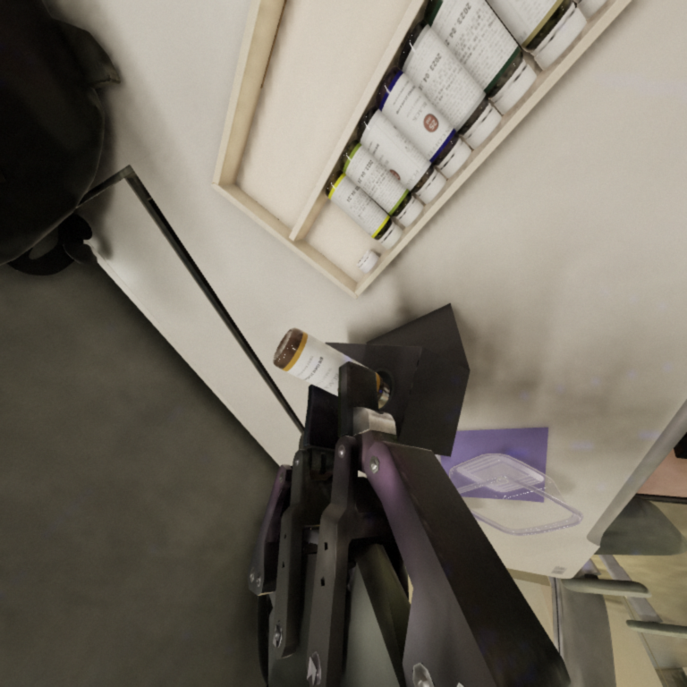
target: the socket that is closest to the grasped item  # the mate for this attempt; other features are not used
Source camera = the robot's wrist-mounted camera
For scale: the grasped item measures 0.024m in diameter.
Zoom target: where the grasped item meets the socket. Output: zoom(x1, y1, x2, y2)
zoom(200, 250, 460, 510)
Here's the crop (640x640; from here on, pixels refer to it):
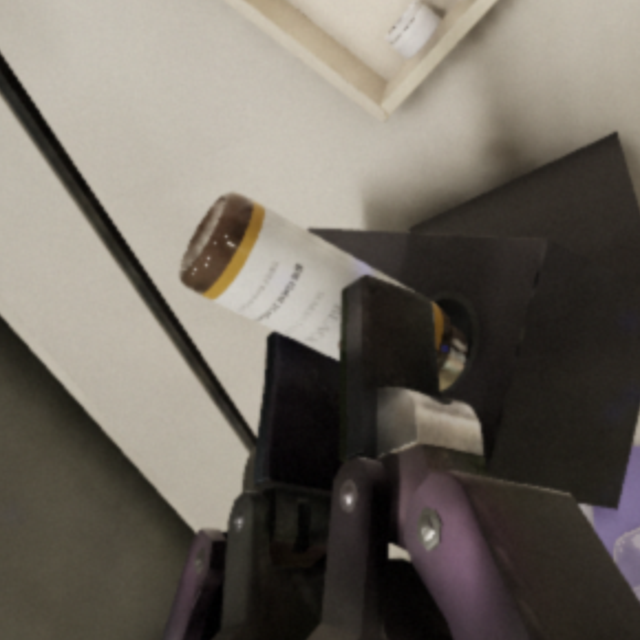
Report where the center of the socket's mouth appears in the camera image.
[439, 341]
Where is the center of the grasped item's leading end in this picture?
[442, 359]
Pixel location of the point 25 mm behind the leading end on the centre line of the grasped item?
[369, 321]
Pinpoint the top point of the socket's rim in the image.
[451, 298]
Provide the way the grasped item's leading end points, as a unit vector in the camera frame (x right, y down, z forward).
[0.79, 0.47, 0.39]
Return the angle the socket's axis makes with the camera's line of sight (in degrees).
48.9
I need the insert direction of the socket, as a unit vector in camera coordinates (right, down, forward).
[0.81, 0.33, 0.49]
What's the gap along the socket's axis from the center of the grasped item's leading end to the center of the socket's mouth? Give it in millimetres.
11.9 mm
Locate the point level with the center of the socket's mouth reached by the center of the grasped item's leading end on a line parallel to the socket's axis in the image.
[474, 368]
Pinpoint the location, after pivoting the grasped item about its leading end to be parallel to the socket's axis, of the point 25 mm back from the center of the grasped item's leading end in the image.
[368, 336]
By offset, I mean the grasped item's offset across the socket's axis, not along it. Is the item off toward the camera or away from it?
toward
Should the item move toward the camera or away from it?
away
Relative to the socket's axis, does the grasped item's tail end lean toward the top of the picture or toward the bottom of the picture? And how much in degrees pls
8.6 degrees up
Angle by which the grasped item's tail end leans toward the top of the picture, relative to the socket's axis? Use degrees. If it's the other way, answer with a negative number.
8.6
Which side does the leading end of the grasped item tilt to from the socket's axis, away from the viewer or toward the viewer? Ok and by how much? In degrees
4.8 degrees toward
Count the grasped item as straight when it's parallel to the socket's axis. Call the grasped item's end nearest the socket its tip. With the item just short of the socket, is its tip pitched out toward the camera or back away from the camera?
Out toward the camera
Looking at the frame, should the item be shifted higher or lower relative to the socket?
Higher
